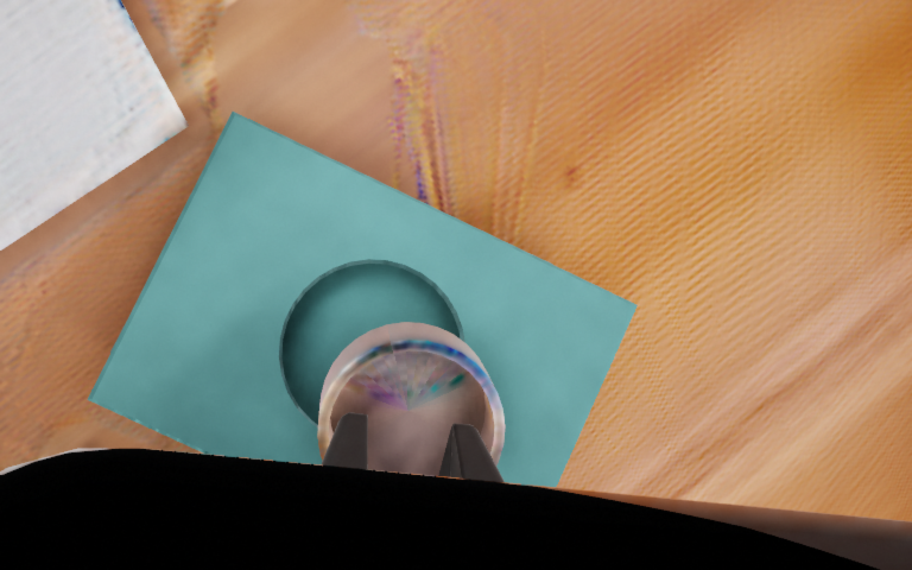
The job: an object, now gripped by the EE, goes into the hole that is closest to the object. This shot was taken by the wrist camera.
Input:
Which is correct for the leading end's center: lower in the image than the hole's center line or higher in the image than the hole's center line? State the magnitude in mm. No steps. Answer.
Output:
lower, 8.7 mm
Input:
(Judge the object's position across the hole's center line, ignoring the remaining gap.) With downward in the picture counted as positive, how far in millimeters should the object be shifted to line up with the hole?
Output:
-8.7 mm
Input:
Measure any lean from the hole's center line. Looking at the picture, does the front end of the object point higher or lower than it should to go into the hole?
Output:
higher
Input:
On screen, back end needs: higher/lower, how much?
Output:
Higher, 14°
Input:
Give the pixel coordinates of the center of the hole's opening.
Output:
[373, 352]
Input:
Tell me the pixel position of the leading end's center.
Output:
[407, 407]
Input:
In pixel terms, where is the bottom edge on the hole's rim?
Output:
[372, 446]
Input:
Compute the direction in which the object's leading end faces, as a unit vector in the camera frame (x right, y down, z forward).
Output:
[-0.10, -0.17, 0.98]
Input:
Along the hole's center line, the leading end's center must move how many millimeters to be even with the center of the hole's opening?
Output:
Hard to tell when looking along the axis: roughly 7 to 26 mm. A look from the side would help.
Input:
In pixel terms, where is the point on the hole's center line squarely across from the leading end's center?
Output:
[375, 350]
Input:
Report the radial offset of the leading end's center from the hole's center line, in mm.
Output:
10.0 mm
